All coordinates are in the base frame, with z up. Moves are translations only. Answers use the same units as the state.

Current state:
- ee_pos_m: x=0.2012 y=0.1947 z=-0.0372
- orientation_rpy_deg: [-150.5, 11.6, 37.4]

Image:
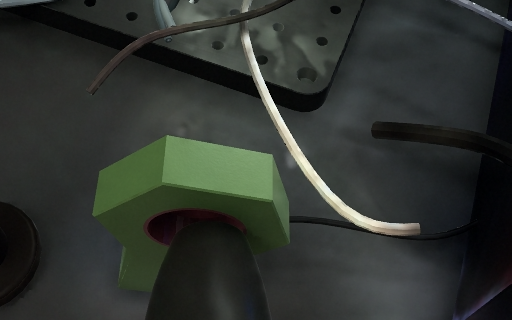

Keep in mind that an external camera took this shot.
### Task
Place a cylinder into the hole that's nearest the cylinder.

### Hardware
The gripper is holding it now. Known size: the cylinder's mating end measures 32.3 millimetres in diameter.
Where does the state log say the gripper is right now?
x=0.2012 y=0.1947 z=-0.0372
